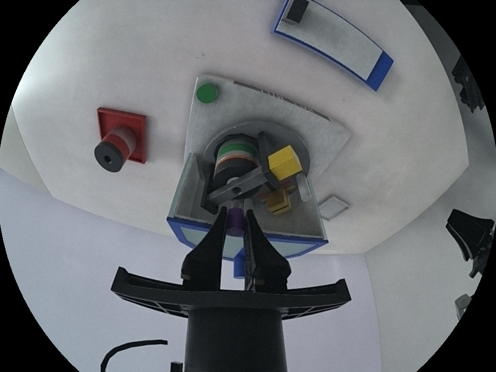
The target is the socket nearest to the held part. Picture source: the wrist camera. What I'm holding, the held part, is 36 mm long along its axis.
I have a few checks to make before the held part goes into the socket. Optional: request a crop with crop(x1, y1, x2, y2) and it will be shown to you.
crop(200, 160, 300, 260)
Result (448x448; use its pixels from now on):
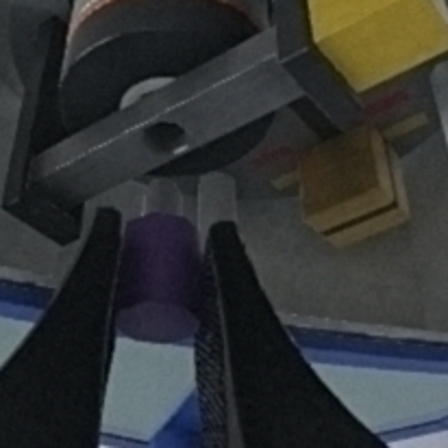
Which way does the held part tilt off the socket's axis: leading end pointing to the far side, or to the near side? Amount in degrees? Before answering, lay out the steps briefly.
Leading end at [163, 185]
30 mm back along its center line: [158, 299]
If it were straight, that would be at [158, 303]
The difference has a component of 4.1 px to the near side
At about 2.35 px/mm, that's 4.1 / 2.35 = 1.7 mm
Its back end leans asin(1.7 / 30) = 3° that way, so its leading end points to the far side
Answer: far side, 3°
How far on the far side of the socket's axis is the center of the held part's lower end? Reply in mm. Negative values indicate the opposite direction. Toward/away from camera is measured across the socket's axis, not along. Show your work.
Leading end at [163, 185], socket at [165, 138]
Gap along the axis ≈ 10.3 mm
Pushed straight in, it lands at [164, 150]
Its miss has a component of 11.9 px to the far side
Scale that way ≈ 2.79 px/mm
Offset = 11.9 / 2.79 = 4.3 mm
Answer: 4.3
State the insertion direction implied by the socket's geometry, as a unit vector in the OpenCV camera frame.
[-0.01, -0.74, 0.67]
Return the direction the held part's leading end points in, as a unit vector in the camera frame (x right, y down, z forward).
[-0.01, -0.70, 0.71]
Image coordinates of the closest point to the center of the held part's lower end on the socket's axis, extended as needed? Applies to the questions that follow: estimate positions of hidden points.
[164, 174]
